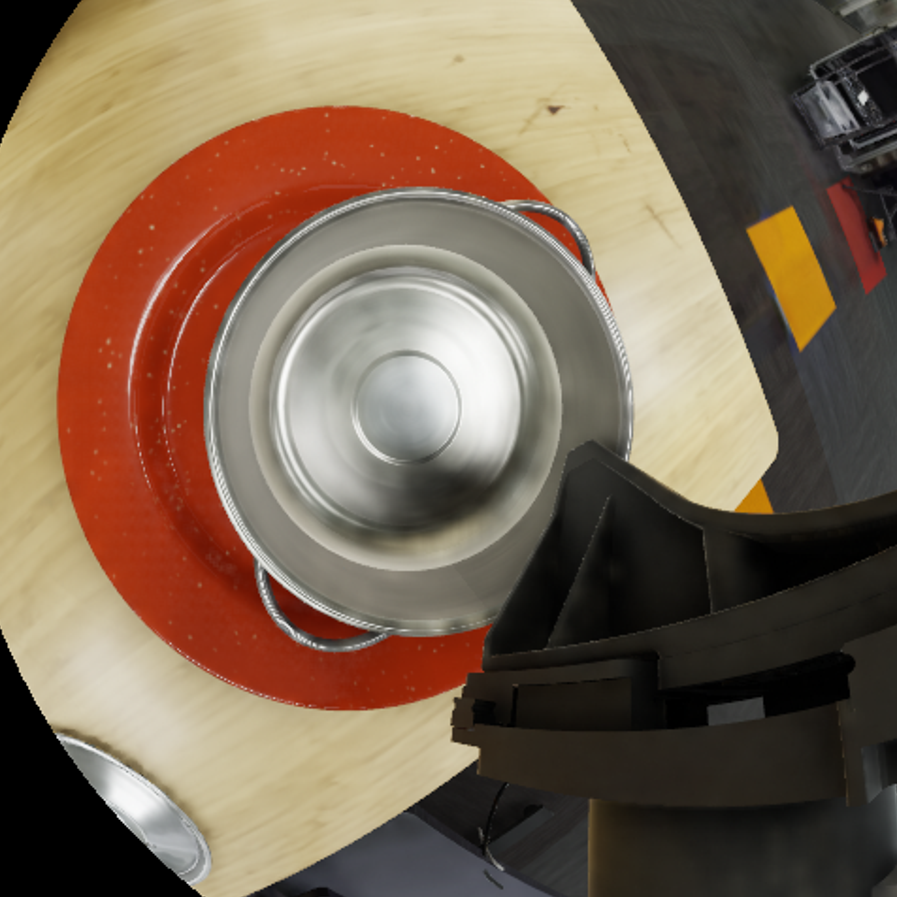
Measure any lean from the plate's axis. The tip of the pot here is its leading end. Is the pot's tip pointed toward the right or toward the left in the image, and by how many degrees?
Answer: Toward the right, 2°
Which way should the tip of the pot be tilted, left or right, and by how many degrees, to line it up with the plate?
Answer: Left, 2 degrees
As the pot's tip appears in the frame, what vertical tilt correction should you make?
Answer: Tip tilted down
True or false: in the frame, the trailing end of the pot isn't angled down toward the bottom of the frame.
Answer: False
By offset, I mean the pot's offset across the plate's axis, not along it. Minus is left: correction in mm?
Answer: -19.5 mm
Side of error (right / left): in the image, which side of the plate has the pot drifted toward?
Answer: Right
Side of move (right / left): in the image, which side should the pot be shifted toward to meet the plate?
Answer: Left
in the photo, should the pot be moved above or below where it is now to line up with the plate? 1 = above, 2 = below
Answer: 1
